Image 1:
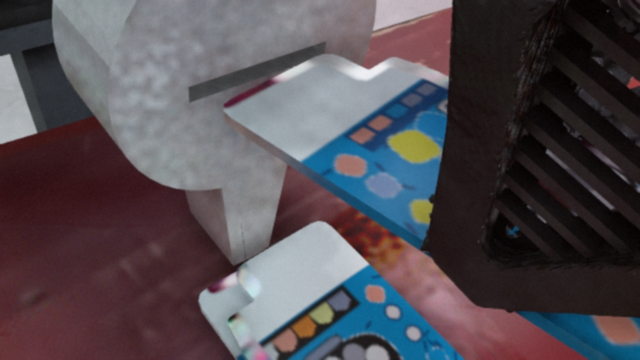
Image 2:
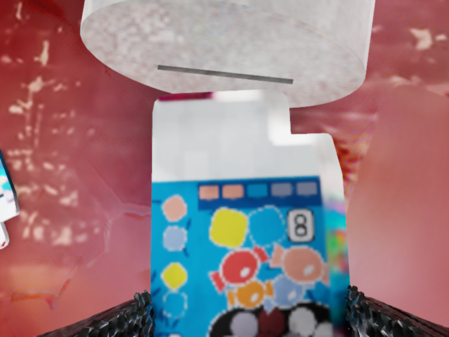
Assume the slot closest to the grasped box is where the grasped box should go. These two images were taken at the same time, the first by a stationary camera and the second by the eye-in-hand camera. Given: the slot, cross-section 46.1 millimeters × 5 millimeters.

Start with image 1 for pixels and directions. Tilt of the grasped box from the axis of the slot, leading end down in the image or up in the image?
Down
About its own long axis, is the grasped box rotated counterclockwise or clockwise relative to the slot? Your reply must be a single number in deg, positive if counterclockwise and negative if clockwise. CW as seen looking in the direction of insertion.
-1
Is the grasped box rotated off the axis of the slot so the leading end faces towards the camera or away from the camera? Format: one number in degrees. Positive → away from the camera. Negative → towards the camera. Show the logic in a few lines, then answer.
If it were straight, the grasped box would be seen about 51° from end-on
It's seen about 55° from end-on
Its rear end leans 55 - 51 = 4° away from the camera, so its leading end points towards the camera
So: -4
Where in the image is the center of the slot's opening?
(262, 69)
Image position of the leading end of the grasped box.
(275, 80)
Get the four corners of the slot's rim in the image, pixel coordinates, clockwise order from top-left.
(188, 87), (326, 40), (324, 55), (189, 102)
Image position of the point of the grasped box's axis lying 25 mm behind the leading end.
(347, 120)
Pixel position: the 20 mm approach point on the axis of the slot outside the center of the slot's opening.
(306, 108)
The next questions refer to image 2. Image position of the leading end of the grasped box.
(219, 92)
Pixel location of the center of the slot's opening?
(222, 74)
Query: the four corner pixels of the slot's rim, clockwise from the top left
(152, 64), (294, 79), (292, 84), (157, 69)
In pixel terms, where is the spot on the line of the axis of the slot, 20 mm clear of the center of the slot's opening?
(213, 134)
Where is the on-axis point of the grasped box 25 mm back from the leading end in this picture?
(221, 168)
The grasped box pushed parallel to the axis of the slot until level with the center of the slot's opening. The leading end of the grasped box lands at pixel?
(222, 73)
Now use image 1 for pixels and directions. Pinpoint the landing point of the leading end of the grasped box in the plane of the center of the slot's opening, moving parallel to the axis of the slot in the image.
(262, 69)
